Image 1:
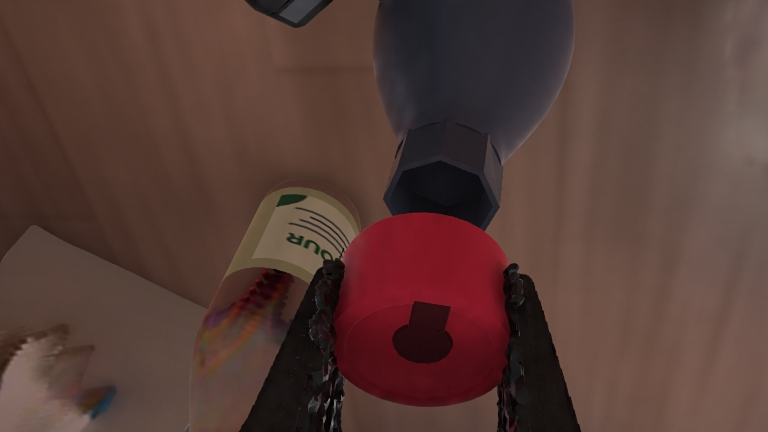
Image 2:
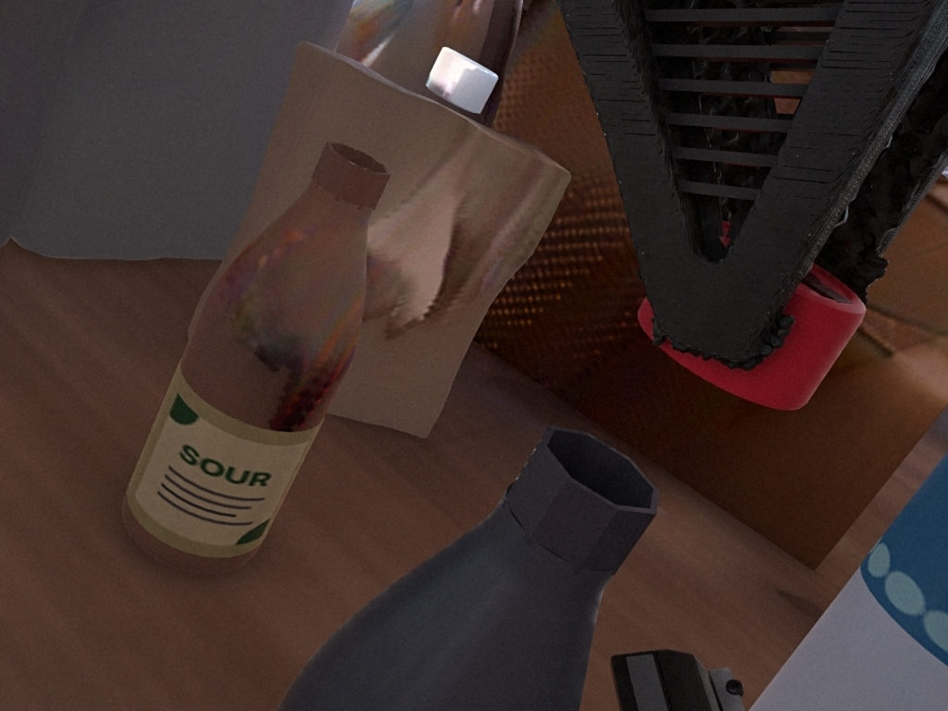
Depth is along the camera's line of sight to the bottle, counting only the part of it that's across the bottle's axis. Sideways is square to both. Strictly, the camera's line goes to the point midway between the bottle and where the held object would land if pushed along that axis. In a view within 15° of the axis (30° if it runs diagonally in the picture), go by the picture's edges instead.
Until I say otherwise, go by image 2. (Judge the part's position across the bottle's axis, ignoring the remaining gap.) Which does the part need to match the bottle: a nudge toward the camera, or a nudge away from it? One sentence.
It needs a nudge away from the camera.
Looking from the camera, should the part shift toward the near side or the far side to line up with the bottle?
Far side
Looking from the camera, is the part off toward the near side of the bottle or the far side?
Near side
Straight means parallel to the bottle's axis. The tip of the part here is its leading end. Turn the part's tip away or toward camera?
toward
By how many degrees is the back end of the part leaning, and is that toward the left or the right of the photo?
2°, toward the left.
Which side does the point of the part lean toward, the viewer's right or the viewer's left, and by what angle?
The viewer's right, 2°
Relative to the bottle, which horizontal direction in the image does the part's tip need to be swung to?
Left
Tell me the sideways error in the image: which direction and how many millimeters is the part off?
Right, 6.7 mm
